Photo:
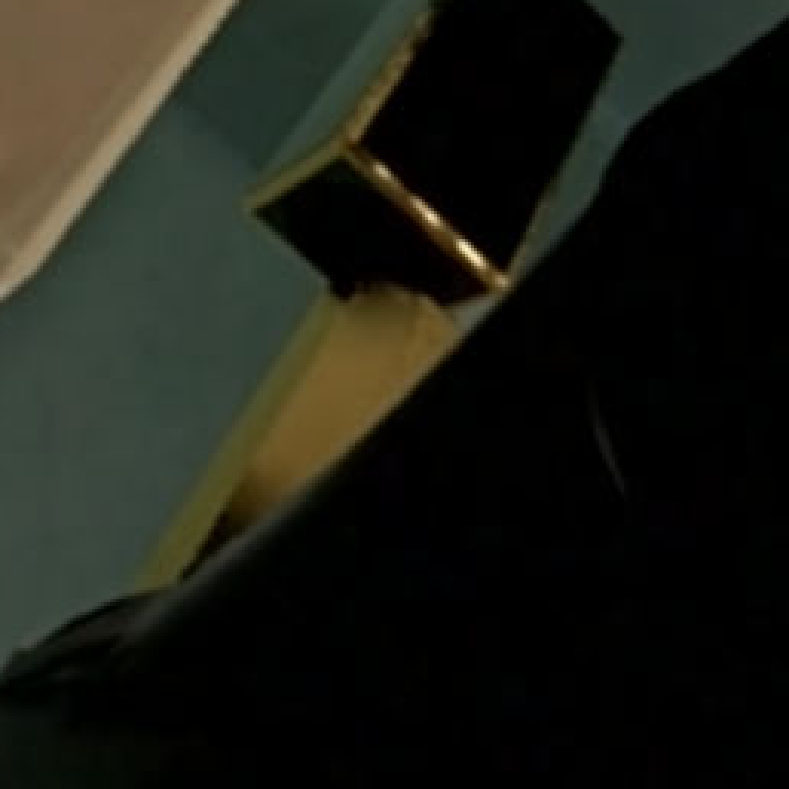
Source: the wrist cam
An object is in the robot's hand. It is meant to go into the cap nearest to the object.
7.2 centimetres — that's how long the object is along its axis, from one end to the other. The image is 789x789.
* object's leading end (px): x=399, y=334
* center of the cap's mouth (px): x=365, y=249
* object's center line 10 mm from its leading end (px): x=351, y=421
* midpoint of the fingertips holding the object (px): x=235, y=755
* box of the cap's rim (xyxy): [284, 181, 450, 310]
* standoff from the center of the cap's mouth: 4.3 mm
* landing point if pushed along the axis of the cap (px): x=418, y=299

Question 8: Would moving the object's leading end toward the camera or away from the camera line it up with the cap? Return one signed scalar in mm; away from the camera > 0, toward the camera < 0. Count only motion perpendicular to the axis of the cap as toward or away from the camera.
-3.1

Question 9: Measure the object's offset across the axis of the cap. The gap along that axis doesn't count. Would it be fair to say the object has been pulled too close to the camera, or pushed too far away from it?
pushed
